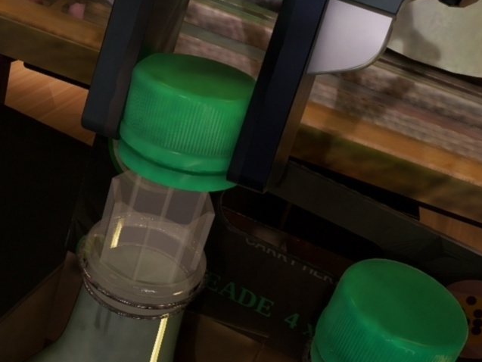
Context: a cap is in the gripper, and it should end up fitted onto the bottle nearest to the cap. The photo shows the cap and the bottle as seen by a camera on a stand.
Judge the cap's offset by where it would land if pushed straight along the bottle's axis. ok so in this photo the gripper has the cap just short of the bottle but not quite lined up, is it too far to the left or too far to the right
too far to the right

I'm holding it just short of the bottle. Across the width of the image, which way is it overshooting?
To the right.

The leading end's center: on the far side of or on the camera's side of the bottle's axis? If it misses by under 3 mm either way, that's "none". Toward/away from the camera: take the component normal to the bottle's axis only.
Far side

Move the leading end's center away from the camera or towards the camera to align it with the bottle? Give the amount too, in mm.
Towards, 4 mm

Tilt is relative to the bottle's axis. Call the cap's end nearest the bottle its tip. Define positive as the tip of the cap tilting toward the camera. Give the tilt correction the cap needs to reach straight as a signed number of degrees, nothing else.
-6.2

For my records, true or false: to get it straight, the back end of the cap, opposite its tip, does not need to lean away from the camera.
True

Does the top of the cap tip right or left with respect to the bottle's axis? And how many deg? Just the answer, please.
Left, 3.8 deg
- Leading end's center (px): (181, 161)
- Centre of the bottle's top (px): (163, 196)
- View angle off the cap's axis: 65.9 deg
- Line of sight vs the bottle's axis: 56.8 deg
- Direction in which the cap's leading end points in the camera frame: [-0.25, 0.89, 0.38]
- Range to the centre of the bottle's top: 15.1 cm
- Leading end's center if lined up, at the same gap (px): (171, 169)
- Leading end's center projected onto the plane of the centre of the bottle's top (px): (173, 187)
